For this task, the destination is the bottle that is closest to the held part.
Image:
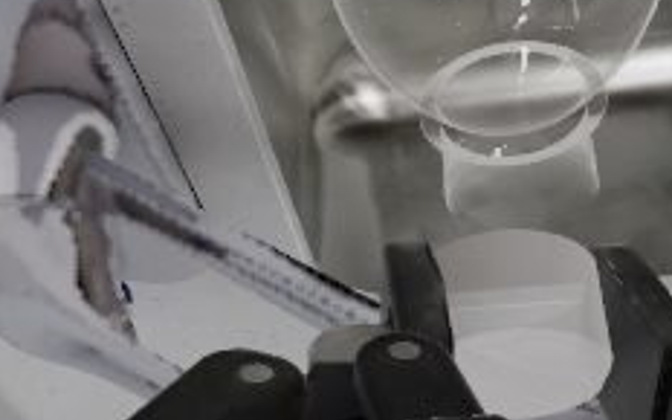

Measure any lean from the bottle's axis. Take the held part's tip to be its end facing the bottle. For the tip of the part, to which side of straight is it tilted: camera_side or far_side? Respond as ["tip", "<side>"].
["tip", "far_side"]
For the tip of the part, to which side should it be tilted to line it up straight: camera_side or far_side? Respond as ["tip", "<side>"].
["tip", "camera_side"]
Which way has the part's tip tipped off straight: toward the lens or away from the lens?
Away from the lens, by 3°.
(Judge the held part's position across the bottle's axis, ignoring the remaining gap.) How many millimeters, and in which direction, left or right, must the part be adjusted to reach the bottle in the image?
4 mm, right
